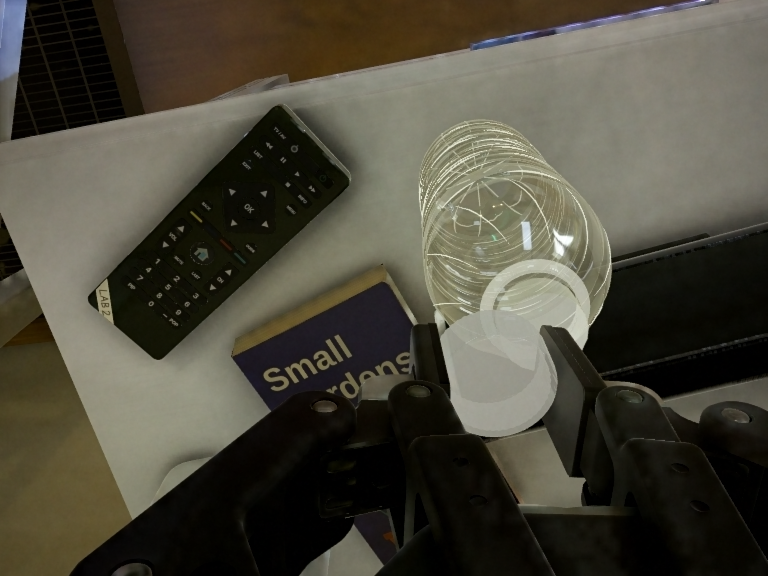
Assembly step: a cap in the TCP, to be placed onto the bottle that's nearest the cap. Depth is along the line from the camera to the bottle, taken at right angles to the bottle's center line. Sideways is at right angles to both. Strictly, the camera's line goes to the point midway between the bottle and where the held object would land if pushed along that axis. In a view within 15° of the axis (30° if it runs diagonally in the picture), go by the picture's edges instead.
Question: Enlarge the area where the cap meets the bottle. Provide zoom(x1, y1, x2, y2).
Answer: zoom(270, 130, 660, 520)
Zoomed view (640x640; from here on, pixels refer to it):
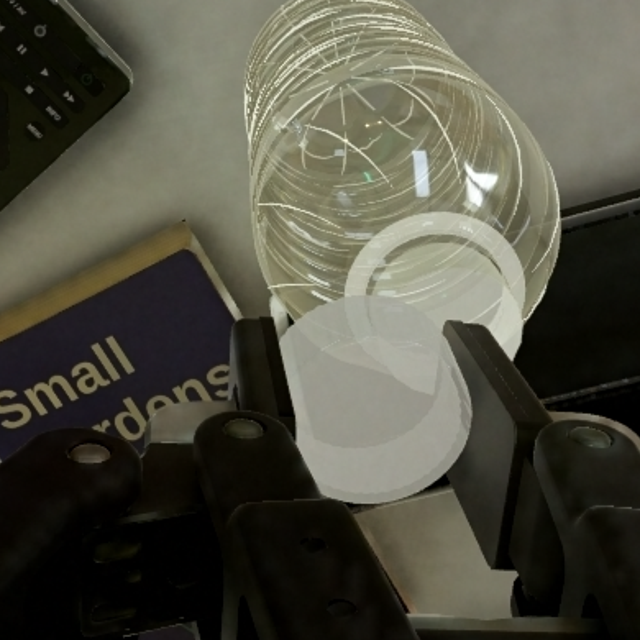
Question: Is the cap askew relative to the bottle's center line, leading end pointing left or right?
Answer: left
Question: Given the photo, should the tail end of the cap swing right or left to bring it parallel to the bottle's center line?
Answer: left
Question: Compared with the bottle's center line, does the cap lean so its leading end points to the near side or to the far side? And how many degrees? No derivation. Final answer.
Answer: near side, 1 deg
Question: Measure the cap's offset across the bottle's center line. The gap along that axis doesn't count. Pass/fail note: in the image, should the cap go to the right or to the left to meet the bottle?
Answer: To the right
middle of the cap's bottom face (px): (359, 378)
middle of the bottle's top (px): (450, 333)
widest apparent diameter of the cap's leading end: 189 px
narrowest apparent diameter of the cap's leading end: 161 px
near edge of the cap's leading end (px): (331, 299)
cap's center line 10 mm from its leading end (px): (370, 412)
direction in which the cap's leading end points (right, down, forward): [0.00, -0.40, 0.92]
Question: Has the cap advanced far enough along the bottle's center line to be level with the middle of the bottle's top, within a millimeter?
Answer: no
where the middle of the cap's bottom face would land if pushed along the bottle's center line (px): (350, 338)
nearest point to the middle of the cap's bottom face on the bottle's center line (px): (467, 373)
